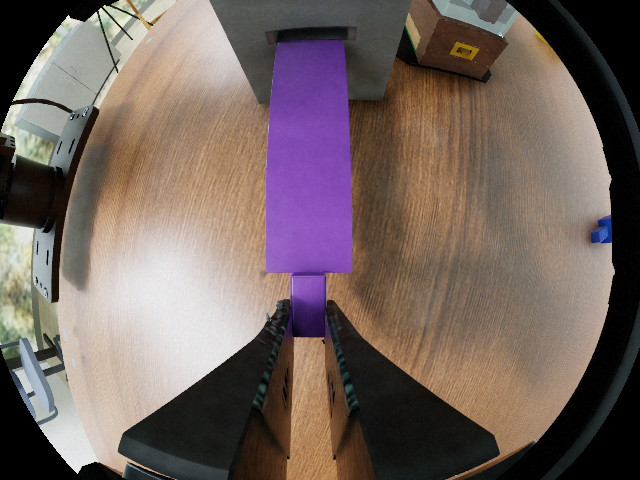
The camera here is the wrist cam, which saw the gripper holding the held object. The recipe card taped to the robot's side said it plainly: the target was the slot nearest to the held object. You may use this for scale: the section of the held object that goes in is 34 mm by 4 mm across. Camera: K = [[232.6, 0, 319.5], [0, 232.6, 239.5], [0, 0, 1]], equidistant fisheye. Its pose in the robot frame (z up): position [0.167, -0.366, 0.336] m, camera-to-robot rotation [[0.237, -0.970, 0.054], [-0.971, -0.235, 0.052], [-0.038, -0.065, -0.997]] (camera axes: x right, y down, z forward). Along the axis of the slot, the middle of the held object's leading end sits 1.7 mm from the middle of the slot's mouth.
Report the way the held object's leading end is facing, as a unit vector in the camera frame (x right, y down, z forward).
[0.00, -1.00, -0.02]
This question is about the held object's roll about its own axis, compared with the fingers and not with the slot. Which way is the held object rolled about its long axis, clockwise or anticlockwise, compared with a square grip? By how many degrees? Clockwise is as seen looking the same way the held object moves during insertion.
Anticlockwise, 1°
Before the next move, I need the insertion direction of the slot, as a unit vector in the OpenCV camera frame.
[0.00, -1.00, 0.07]
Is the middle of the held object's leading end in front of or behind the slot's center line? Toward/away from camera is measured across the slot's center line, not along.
Behind
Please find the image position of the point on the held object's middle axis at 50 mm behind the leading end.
(308, 117)
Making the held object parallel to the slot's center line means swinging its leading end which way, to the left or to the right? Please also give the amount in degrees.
0°
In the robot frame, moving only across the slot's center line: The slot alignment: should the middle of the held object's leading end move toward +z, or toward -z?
+z
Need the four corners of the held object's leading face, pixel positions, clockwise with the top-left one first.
(278, 40), (342, 39), (341, 42), (279, 43)
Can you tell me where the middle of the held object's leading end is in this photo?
(310, 40)
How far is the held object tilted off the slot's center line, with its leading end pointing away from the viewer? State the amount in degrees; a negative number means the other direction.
-5
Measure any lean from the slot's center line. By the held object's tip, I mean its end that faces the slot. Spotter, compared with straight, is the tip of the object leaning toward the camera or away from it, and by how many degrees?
Toward the camera, 5°
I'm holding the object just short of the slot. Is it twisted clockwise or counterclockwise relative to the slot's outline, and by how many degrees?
Clockwise, 3 degrees.
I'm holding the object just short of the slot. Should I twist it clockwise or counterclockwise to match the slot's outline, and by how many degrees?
Counterclockwise, 3 degrees.
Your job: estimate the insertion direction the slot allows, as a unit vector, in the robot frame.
[0.97, 0.24, 0.00]
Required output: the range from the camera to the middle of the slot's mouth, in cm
13.5 cm
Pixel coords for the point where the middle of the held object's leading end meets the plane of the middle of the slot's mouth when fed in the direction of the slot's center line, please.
(310, 39)
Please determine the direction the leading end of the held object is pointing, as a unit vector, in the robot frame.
[0.97, 0.24, 0.09]
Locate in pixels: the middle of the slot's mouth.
(310, 34)
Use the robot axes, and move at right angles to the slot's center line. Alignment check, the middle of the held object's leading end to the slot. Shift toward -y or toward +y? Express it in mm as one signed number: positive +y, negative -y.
-0.5
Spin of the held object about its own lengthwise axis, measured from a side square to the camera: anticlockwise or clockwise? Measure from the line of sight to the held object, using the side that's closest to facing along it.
Anticlockwise
